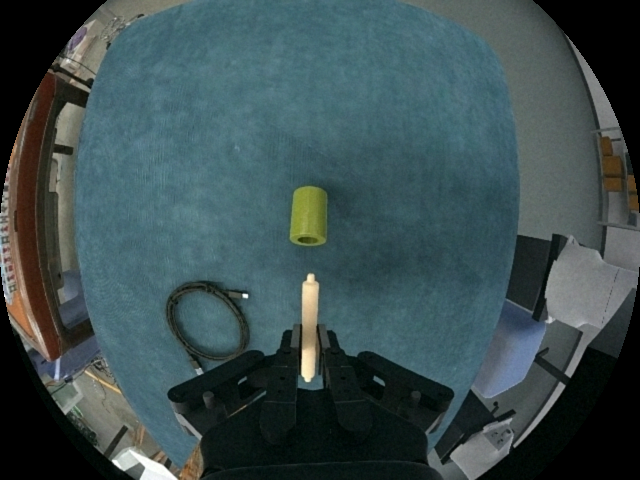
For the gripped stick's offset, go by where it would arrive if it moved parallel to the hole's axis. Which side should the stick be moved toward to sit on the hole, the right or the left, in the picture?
left

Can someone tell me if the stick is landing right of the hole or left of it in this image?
It's landing right of it.

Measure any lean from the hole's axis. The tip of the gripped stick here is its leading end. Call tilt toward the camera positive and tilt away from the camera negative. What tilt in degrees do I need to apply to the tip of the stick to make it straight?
-29°

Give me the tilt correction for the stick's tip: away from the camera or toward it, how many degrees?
Away from the camera, 29°

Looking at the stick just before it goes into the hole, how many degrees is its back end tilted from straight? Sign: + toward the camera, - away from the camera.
-29°
